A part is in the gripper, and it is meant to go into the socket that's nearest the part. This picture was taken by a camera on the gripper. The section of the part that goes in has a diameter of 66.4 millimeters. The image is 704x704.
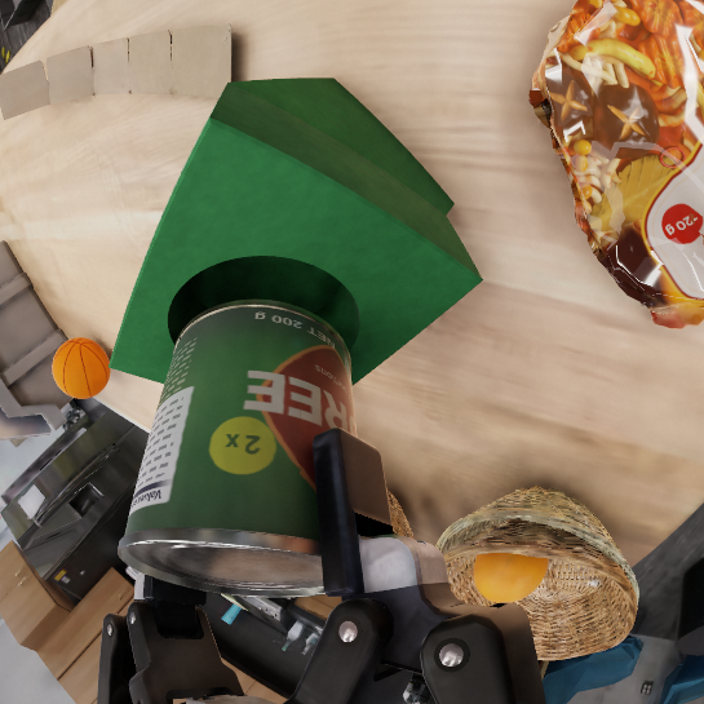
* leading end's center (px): (261, 370)
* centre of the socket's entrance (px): (263, 332)
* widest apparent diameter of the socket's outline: 192 px
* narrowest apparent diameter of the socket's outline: 129 px
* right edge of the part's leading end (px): (349, 374)
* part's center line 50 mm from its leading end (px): (250, 495)
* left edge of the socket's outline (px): (169, 332)
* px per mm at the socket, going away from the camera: 1.8
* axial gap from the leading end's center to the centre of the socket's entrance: 7.8 mm
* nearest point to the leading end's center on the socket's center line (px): (263, 349)
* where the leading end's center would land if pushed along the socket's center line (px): (261, 353)

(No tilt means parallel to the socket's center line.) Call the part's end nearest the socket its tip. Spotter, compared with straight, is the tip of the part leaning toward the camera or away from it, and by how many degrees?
Away from the camera, 7°

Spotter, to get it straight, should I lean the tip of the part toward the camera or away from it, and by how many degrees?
Toward the camera, 7°

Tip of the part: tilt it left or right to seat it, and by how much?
Left by 4°

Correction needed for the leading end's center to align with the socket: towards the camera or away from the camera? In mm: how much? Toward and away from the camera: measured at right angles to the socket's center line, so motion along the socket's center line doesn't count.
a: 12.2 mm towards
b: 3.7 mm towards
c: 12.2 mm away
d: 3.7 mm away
a

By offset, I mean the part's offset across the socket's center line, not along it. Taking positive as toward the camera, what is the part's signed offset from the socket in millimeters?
-12.2 mm
